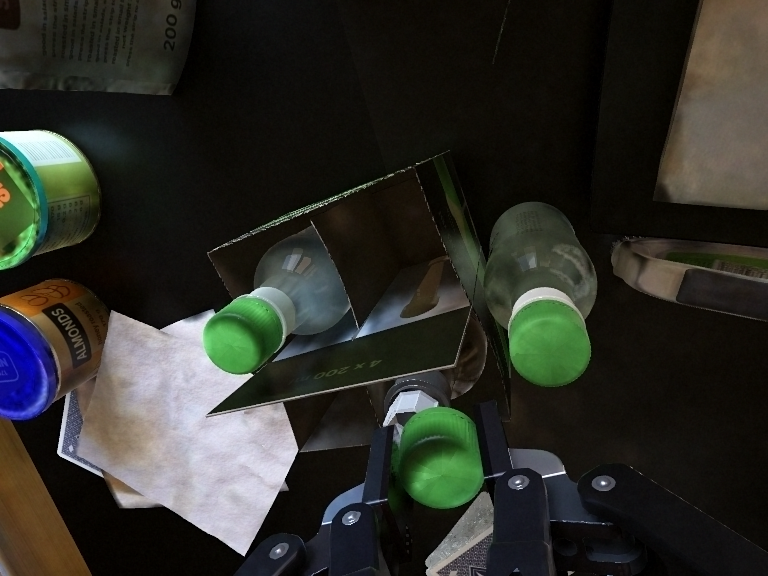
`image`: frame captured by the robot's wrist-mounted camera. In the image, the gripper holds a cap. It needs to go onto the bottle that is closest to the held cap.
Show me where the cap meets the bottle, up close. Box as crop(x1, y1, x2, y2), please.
crop(310, 290, 560, 540)
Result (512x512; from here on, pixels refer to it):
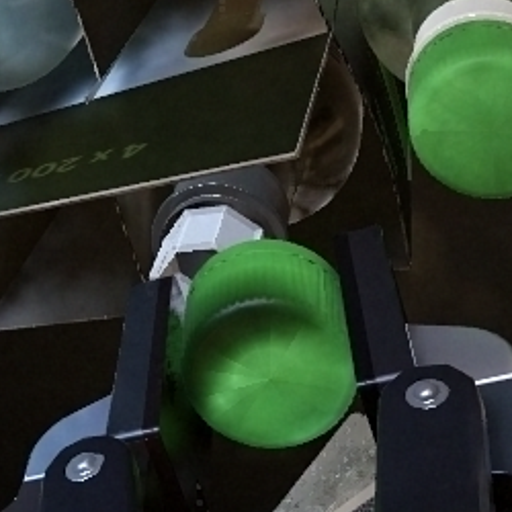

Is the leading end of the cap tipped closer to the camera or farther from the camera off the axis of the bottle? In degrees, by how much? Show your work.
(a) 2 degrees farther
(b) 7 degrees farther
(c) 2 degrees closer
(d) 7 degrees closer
If it were straight, the cap would be seen about 35° from end-on
It's seen about 33° from end-on
Its tail end leans 35 - 33 = 2° closer to the camera, so its leading end points farther from the camera
Final answer: a

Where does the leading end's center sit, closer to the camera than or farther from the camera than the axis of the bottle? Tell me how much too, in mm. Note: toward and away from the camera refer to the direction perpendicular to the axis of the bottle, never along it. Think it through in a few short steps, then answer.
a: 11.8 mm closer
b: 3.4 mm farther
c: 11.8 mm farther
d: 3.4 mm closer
Leading end at (267, 311), bottle at (205, 291)
Gap along the axis ≈ 17.5 mm
Pushed straight on, it lands at (279, 253)
Its miss has a component of 58.3 px closer to the camera
Scale that way ≈ 4.93 px/mm
Offset = 58.3 / 4.93 = 11.8 mm
Final answer: a

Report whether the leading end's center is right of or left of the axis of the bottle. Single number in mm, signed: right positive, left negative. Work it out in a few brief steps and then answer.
Leading end at (267, 311), bottle at (205, 291)
Gap along the axis ≈ 17.5 mm
Pushed straight on, it lands at (279, 253)
Its miss has a component of 62.1 px right
Scale that way ≈ 5.8 px/mm
Offset = 62.1 / 5.8 = 10.7 mm
Final answer: 10.7

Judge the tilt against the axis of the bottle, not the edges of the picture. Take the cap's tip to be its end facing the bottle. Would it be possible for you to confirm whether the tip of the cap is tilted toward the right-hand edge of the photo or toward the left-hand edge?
It is tilted toward the left-hand edge.

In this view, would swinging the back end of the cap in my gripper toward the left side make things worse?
No
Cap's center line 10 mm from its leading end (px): (268, 349)
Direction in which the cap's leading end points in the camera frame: [0.08, -0.29, 0.95]
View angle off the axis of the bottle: 34 degrees
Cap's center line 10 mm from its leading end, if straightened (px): (259, 350)
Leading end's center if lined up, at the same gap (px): (186, 351)
